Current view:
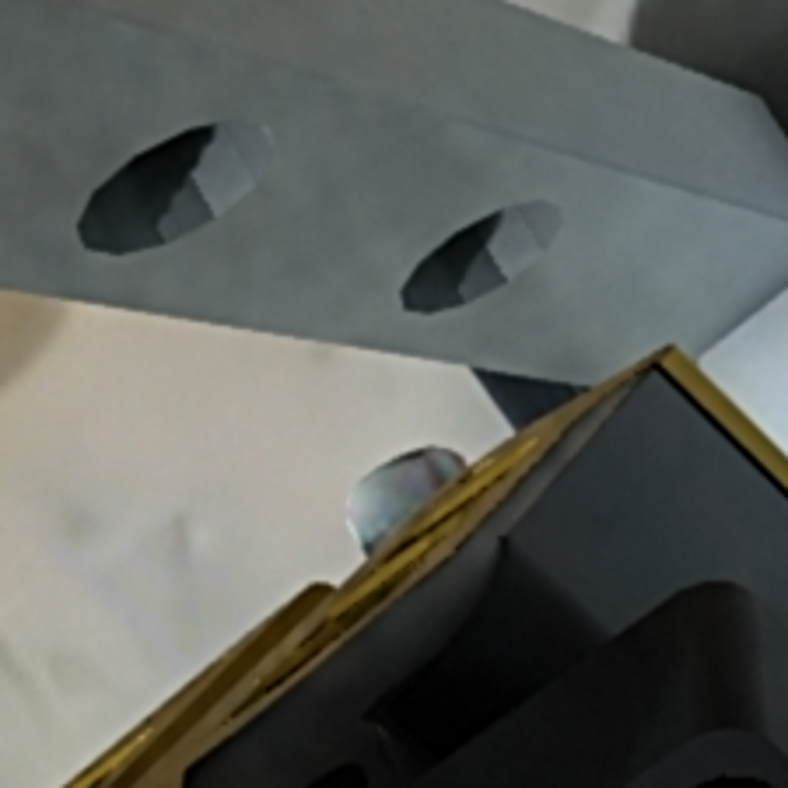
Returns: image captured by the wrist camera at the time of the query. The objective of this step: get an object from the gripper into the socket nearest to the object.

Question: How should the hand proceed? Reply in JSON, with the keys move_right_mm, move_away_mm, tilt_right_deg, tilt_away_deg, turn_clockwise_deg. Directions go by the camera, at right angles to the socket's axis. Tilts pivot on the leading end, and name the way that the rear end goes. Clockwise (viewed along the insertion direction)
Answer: {"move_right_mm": -3.0, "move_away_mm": 0.5, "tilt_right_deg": 2, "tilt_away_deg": 0, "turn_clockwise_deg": 0}
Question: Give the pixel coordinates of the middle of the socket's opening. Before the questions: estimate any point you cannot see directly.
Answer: (177, 188)
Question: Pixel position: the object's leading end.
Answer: (398, 476)
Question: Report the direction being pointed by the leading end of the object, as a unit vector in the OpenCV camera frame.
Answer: [-0.48, -0.82, 0.33]
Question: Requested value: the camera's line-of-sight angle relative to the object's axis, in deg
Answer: 70
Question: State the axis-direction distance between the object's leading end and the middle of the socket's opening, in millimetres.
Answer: 25.0
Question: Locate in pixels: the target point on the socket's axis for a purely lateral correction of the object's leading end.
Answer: (357, 502)
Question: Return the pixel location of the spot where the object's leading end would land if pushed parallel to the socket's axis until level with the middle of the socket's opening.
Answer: (216, 162)
